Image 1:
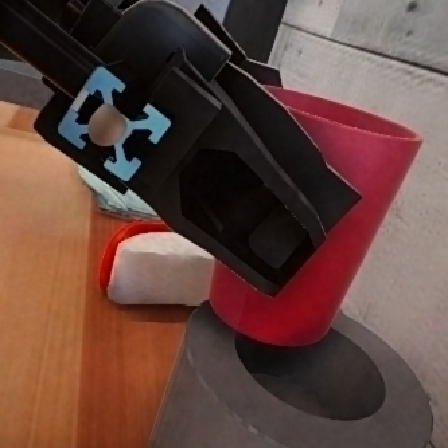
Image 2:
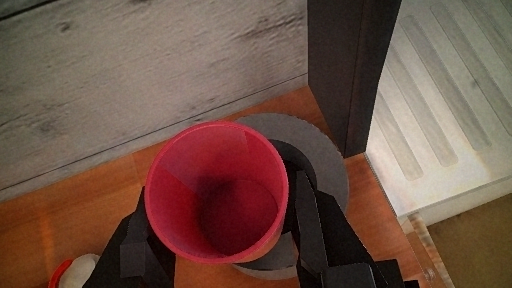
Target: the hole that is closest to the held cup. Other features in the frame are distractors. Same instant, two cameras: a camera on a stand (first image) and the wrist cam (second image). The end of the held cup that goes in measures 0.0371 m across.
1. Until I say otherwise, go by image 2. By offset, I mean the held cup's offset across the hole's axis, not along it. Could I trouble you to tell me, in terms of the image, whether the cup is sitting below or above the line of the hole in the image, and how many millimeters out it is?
Below, 13.8 mm

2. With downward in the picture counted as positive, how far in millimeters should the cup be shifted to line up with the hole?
-13.8 mm

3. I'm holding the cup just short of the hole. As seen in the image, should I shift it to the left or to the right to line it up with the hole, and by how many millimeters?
To the right, 9.8 mm

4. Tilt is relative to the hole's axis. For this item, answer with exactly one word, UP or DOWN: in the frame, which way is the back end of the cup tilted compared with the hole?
DOWN
